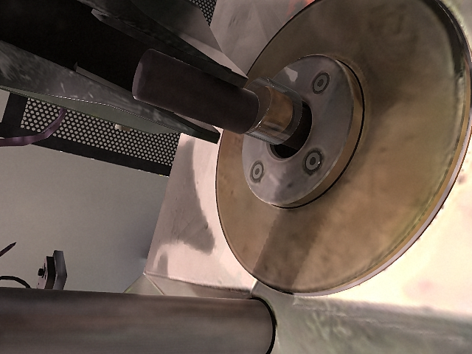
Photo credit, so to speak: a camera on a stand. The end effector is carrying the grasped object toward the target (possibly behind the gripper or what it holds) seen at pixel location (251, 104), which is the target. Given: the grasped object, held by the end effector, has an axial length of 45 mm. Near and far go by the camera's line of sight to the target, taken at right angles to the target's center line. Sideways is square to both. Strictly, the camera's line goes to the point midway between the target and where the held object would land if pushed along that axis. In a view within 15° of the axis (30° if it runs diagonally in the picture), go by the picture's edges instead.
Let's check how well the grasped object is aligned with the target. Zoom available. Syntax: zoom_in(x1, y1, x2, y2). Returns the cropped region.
zoom_in(90, 40, 300, 250)
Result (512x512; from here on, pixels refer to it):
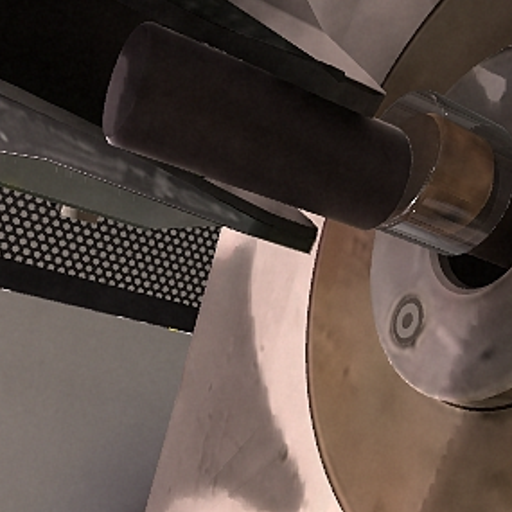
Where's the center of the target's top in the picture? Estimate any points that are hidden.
(394, 157)
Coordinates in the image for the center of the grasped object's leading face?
(380, 180)
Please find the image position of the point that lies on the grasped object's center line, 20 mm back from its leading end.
(277, 140)
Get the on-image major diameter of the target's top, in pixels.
146
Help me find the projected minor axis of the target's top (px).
74
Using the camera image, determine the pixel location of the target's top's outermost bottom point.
(366, 224)
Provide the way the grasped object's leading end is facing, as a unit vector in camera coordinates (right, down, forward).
[0.82, 0.21, 0.53]
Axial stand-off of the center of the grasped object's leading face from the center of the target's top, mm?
0.6 mm
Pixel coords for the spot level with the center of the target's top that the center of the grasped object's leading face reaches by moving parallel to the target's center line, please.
(383, 181)
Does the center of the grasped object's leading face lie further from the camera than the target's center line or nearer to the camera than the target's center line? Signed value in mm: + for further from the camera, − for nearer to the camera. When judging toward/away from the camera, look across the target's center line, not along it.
+0.1
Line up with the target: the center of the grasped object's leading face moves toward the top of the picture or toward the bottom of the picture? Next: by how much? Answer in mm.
4.4 mm up
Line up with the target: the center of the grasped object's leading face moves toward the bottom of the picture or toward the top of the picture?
up
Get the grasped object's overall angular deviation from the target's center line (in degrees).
1.3
